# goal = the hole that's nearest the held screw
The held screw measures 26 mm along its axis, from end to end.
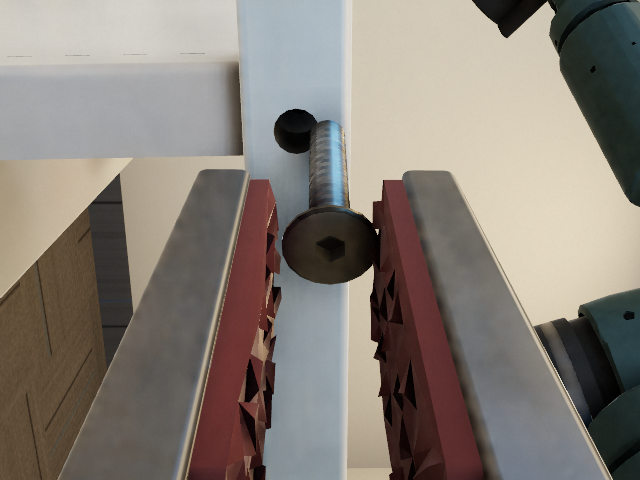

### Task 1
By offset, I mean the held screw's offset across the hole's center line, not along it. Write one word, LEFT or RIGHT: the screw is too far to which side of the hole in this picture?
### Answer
RIGHT
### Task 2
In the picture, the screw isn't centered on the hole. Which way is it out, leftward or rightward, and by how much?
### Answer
Rightward, 4.2 mm
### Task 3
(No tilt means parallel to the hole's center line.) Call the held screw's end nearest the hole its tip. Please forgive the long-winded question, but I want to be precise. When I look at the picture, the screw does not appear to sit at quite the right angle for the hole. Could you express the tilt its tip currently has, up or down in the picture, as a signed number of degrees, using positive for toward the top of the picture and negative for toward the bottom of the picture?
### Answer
+14°
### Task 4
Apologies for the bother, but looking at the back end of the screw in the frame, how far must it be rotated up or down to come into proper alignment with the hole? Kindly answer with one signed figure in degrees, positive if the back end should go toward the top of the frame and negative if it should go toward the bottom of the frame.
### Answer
+14°
